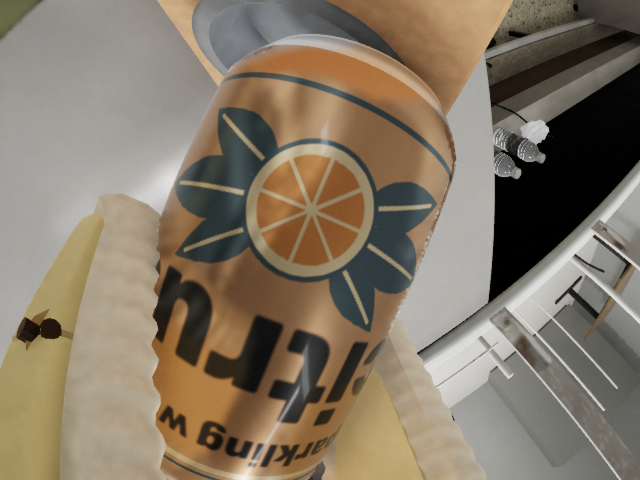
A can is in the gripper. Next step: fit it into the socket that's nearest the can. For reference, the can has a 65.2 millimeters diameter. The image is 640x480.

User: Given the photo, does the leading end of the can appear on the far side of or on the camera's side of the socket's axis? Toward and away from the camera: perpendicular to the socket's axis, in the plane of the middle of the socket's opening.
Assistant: Camera's side
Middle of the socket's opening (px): [298, 77]
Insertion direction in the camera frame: [0.42, -0.91, 0.05]
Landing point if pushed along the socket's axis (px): [359, 80]
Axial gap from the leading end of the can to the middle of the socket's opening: 0.0050 m

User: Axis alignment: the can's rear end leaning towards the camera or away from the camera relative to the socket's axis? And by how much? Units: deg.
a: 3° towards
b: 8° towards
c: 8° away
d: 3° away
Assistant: d

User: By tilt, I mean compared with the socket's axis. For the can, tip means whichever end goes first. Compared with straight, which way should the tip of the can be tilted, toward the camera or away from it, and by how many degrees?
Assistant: Away from the camera, 3°
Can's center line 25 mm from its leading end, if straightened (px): [314, 171]

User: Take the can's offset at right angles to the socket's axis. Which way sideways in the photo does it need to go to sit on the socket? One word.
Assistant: left

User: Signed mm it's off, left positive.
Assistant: -16.6 mm
